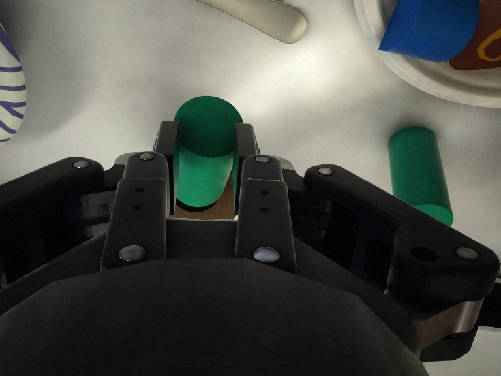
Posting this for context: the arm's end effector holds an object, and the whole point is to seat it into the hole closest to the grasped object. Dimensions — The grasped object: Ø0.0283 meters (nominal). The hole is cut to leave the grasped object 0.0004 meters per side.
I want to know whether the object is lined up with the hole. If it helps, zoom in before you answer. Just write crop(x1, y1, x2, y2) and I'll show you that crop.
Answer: crop(150, 110, 310, 270)
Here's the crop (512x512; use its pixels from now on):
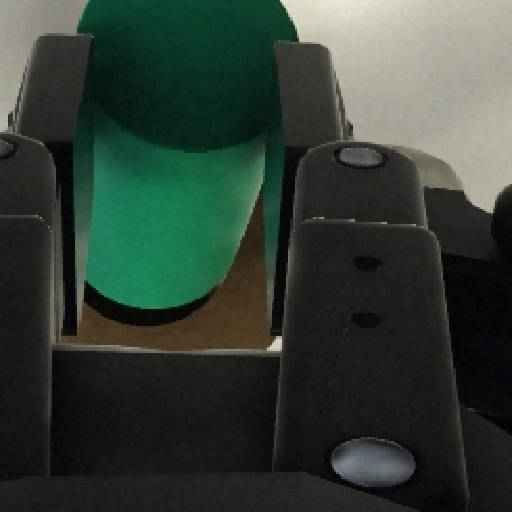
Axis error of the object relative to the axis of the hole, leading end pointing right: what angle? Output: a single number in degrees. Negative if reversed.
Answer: -1
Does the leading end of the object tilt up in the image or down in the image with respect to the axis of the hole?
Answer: Down
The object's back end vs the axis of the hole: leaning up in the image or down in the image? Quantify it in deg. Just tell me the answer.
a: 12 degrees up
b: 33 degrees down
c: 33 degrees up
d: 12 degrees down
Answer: a
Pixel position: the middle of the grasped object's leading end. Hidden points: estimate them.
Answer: (152, 226)
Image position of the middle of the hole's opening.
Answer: (145, 238)
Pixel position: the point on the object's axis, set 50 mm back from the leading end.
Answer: (183, 80)
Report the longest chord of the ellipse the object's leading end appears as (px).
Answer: 179 px
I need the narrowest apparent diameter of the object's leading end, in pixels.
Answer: 163 px
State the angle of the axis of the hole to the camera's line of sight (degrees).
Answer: 10 degrees
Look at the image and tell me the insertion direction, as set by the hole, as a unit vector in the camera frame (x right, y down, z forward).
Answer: [-0.17, 0.15, 0.97]
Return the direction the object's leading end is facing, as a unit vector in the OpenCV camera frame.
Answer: [-0.18, 0.36, 0.91]
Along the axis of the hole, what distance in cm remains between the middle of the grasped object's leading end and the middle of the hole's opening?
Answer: Can't tell exactly when looking along the axis: about 0.00 to 1.70 cm. A look from the side would settle it.
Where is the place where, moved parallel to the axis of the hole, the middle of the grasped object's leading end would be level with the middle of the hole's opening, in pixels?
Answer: (148, 237)
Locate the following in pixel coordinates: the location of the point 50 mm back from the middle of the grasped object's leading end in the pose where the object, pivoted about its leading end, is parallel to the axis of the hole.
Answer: (177, 160)
